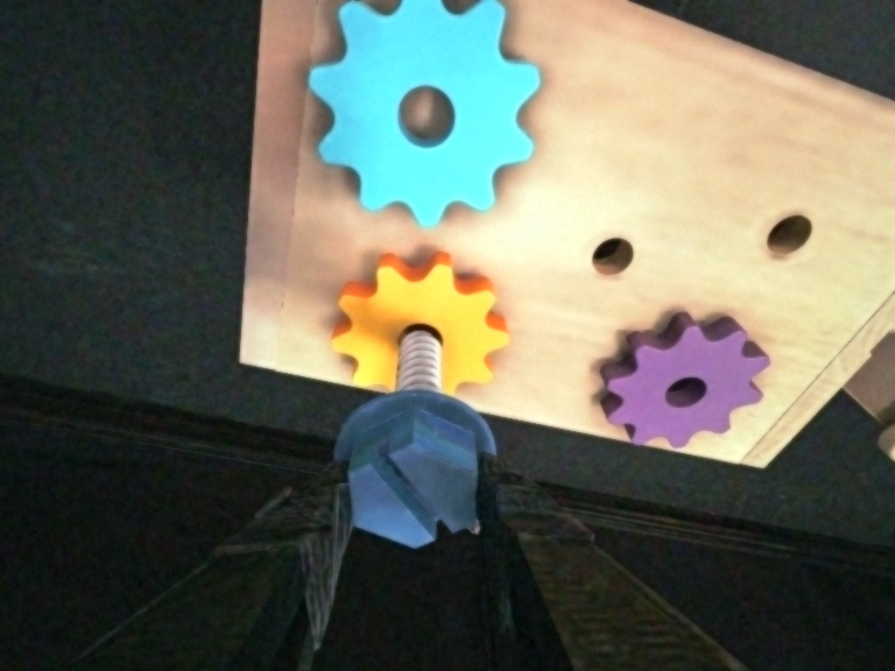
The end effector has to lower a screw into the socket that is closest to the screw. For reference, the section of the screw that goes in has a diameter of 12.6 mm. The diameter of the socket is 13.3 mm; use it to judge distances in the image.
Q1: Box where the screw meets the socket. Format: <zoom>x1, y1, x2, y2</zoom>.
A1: <zoom>320, 270, 510, 460</zoom>
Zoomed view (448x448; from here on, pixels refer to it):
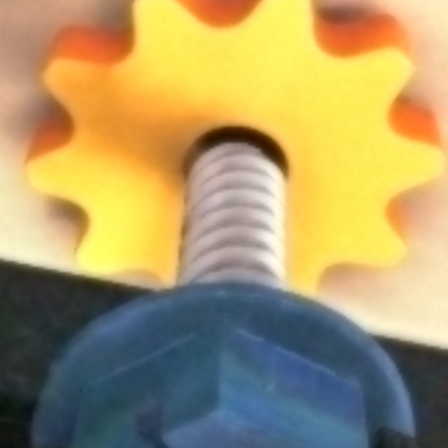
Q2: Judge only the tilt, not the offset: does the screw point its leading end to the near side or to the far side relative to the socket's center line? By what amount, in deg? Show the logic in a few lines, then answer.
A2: If it were straight, the screw would be seen about 35° from end-on
It's seen about 30° from end-on
Its rear end leans 35 - 30 = 5° to the near side, so its leading end points to the far side
=> Far side, 5°
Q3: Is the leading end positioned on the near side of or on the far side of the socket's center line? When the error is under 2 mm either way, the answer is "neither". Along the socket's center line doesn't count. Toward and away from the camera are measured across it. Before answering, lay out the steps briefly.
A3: Leading end at (231, 179), socket at (235, 170)
Gap along the axis ≈ 2.2 mm
Pushed straight in, it lands at (232, 169)
Its miss has a component of 0.8 px to the near side
Scale that way ≈ 6.42 px/mm
Offset = 0.8 / 6.42 = 0.1 mm
=> neither
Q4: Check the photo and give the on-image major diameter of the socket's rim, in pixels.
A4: 105 px
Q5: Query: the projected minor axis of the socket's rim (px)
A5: 86 px
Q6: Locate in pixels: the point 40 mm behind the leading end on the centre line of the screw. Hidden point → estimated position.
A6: (220, 388)
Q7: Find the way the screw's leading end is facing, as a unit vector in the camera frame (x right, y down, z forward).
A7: [-0.03, -0.48, 0.88]
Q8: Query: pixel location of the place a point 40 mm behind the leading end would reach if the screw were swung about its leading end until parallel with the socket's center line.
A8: (219, 416)
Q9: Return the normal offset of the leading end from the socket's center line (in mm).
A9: 0.5 mm
